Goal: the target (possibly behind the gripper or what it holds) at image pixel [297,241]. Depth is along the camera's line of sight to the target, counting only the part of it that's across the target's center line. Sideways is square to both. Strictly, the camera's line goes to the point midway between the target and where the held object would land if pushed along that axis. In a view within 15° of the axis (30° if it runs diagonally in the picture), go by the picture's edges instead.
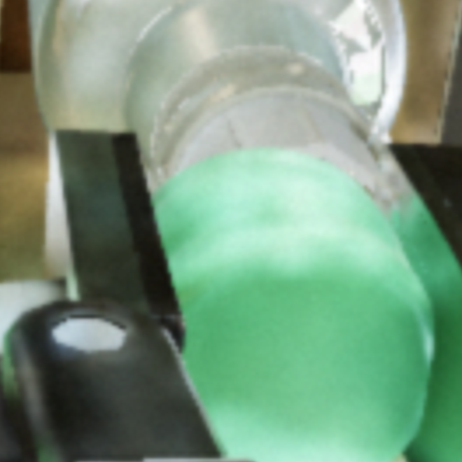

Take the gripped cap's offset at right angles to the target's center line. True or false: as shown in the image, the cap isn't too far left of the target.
False
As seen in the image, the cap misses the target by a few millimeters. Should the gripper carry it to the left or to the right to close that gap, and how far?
To the right, 5 mm
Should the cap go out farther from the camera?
Yes
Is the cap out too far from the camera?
No
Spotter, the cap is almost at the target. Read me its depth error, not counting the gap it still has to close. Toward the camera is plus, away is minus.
+4 mm
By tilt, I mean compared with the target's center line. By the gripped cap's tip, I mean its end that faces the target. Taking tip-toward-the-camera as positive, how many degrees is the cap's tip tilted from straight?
6.2 degrees
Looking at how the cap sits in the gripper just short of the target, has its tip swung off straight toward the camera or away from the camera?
Its tip has swung 6.2° toward the camera.
